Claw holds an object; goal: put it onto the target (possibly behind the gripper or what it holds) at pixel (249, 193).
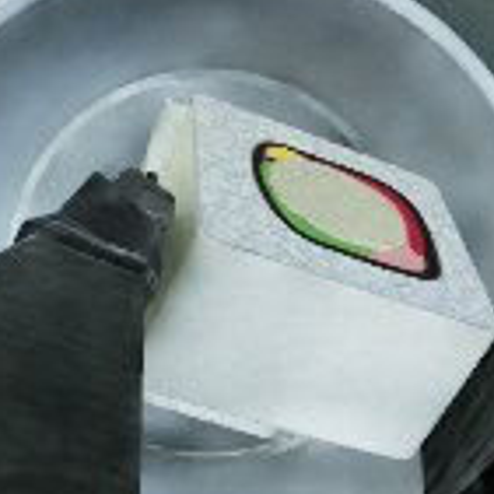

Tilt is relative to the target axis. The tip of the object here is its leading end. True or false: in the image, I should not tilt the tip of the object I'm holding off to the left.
True
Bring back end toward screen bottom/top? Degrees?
Toward screen top, 23°
